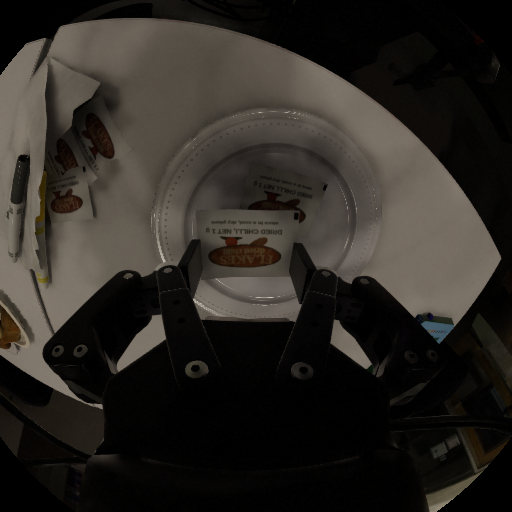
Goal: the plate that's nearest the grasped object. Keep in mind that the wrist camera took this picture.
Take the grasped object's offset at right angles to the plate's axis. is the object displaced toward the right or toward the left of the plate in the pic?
toward the left
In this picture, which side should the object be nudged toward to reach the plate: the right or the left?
It should be nudged toward the right.
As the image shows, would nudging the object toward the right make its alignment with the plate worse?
No
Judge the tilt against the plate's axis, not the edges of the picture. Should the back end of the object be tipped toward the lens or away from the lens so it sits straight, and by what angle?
Away from the lens, 4°
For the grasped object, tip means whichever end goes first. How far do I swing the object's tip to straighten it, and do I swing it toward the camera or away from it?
4°, toward the camera
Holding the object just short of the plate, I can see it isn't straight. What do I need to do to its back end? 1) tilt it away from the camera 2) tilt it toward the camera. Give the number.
1
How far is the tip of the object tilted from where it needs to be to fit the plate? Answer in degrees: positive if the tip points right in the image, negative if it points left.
+2°
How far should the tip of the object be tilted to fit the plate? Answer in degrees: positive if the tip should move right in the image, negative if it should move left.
-2°
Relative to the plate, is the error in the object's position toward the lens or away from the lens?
Toward the lens
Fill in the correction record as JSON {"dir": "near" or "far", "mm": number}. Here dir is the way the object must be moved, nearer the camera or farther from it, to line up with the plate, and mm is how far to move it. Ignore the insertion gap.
{"dir": "far", "mm": 13.5}
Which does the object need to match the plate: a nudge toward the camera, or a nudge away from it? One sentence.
It needs a nudge away from the camera.
